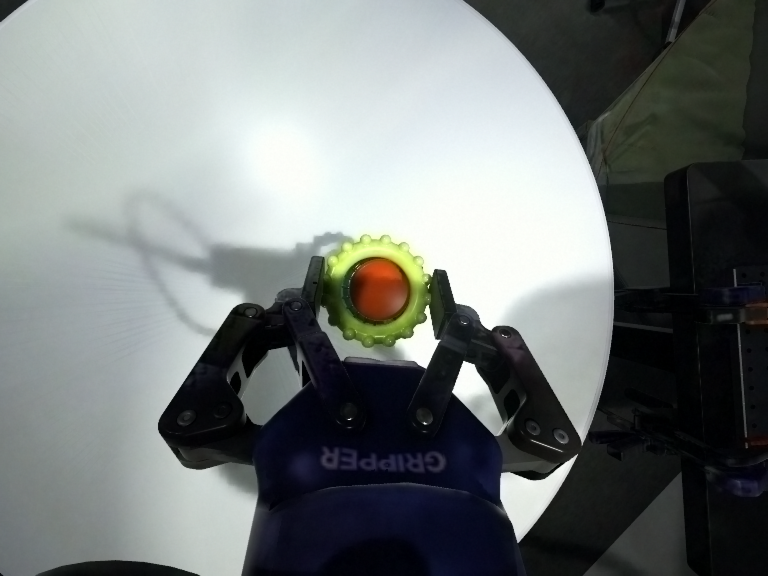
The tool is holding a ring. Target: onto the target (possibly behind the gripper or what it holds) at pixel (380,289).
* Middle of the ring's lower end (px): (375, 292)
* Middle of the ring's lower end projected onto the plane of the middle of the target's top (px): (375, 292)

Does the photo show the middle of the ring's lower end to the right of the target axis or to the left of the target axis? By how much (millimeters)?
Left, 3 mm

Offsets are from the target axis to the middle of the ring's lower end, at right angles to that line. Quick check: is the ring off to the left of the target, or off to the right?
It's off to the left.
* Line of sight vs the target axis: 0 degrees
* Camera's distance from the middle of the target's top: 20.5 cm
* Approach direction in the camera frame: [-0.02, 0.01, 1.00]

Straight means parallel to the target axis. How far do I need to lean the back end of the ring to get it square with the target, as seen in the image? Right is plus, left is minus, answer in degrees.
-7°
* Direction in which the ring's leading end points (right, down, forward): [-0.13, 0.15, 0.98]

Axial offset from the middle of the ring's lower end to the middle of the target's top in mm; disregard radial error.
Unclear from nearly end-on: probably 0 to 17 mm. A side view would settle it.
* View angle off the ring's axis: 10 degrees

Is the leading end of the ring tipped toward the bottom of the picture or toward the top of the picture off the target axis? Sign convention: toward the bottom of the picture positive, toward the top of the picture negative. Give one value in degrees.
8

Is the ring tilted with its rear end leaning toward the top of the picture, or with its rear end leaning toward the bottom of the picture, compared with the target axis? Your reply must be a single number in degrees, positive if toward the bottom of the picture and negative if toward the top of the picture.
-8
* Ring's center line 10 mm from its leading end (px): (376, 290)
